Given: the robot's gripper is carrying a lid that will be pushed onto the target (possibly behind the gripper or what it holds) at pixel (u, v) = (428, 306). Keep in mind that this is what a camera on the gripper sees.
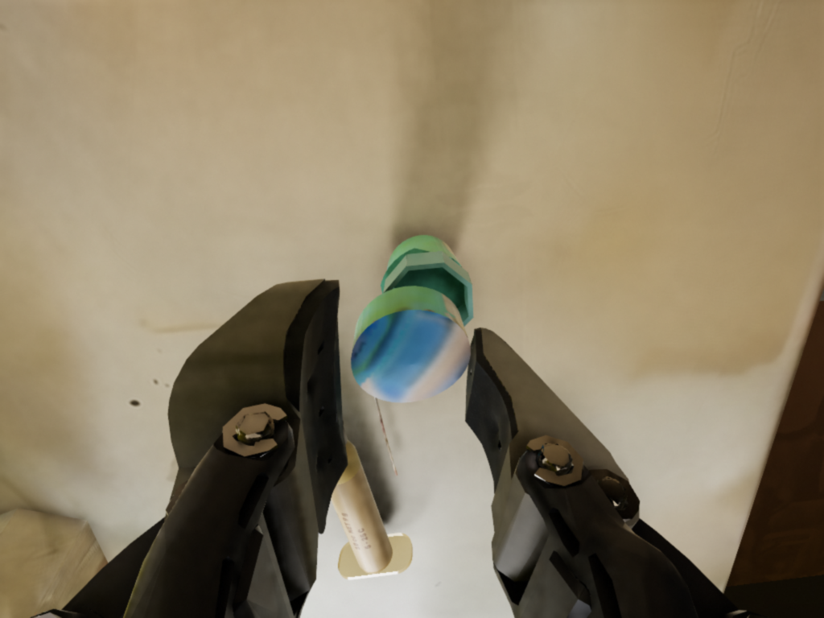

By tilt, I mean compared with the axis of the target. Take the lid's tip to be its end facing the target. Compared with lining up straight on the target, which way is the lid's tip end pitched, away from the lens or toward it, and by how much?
Toward the lens, 4°

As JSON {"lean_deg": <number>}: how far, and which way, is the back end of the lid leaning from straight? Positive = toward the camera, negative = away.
{"lean_deg": -4}

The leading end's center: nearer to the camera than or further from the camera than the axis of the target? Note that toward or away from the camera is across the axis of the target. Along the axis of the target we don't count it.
further

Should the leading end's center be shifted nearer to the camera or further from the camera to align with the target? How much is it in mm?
5.7 mm nearer

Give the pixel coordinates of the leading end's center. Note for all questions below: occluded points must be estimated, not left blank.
(407, 333)

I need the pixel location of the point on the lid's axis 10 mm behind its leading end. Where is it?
(407, 354)

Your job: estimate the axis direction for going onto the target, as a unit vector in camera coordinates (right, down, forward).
[0.00, -0.45, 0.89]

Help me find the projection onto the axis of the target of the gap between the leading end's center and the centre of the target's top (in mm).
6.1

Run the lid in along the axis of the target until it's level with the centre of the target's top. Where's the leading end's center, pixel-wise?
(408, 323)

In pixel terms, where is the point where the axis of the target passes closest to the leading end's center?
(429, 315)

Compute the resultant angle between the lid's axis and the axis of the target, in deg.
4
